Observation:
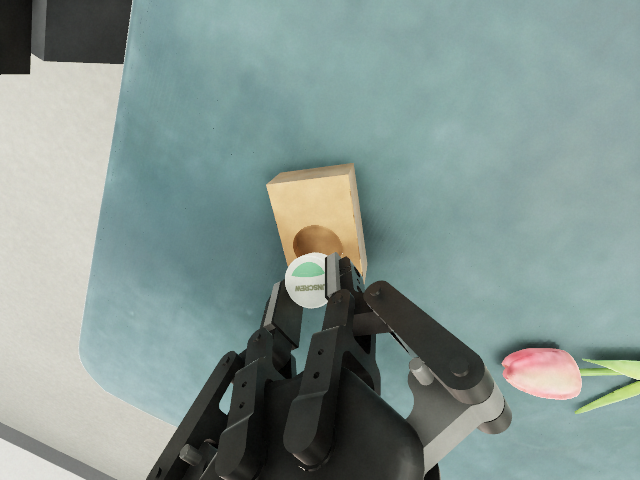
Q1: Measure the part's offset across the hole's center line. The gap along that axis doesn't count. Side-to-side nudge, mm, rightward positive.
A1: -7 mm
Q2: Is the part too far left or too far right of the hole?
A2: right
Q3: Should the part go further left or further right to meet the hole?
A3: left
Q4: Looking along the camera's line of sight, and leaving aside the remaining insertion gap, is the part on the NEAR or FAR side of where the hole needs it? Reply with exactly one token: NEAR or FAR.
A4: FAR
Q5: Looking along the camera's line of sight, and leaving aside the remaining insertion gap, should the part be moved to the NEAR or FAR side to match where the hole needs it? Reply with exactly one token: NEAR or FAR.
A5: NEAR
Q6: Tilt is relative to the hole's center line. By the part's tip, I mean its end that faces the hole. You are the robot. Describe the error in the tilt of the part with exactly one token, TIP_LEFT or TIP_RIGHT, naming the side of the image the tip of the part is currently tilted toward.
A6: TIP_RIGHT
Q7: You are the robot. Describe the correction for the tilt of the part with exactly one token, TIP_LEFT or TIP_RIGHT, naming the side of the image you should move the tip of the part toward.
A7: TIP_LEFT
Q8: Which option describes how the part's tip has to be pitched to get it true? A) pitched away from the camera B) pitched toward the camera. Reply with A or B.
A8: B
